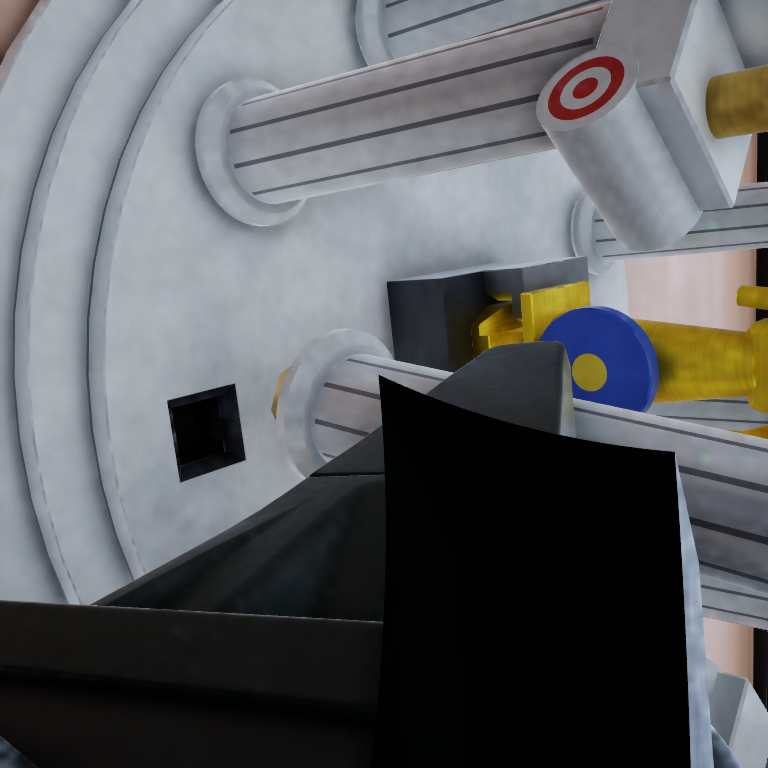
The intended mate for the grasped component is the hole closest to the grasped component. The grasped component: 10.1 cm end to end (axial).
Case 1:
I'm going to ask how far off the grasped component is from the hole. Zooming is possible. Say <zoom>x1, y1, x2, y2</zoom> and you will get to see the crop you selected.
<zoom>150, 160, 480, 490</zoom>
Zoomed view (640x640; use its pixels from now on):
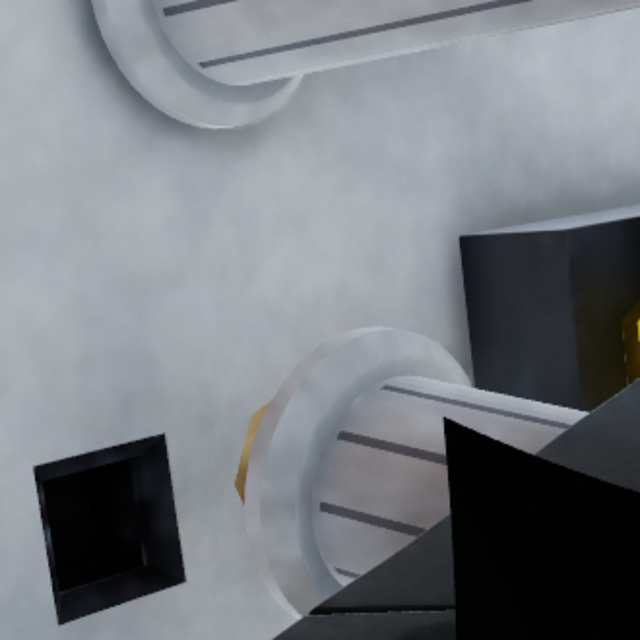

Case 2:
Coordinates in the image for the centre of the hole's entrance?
[113, 526]

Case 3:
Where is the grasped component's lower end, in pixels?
[270, 456]

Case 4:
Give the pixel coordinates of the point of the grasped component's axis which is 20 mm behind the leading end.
[422, 494]

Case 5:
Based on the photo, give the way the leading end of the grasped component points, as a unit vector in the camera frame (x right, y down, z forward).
[-0.72, -0.15, 0.68]

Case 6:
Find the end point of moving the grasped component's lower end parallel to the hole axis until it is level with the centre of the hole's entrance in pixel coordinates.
[171, 448]

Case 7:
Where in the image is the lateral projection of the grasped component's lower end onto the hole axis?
[211, 539]

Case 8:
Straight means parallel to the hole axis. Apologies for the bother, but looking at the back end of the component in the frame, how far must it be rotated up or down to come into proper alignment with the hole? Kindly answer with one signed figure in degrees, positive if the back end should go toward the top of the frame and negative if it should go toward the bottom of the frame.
+7°

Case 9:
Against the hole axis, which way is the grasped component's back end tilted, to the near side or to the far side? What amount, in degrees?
0°

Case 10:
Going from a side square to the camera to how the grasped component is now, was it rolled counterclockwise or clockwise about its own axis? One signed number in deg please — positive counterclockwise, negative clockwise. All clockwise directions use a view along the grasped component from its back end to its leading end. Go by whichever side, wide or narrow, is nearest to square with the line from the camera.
1

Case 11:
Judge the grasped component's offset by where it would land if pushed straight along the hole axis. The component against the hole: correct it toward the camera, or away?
toward the camera

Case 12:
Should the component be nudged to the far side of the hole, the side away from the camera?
No

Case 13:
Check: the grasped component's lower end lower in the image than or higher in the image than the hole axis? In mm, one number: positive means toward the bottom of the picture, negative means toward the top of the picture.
-8.2

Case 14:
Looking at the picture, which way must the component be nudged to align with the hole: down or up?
Down

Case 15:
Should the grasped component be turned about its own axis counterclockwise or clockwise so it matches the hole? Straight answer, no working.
Counterclockwise

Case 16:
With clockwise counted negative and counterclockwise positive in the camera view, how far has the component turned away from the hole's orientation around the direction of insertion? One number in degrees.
-22°
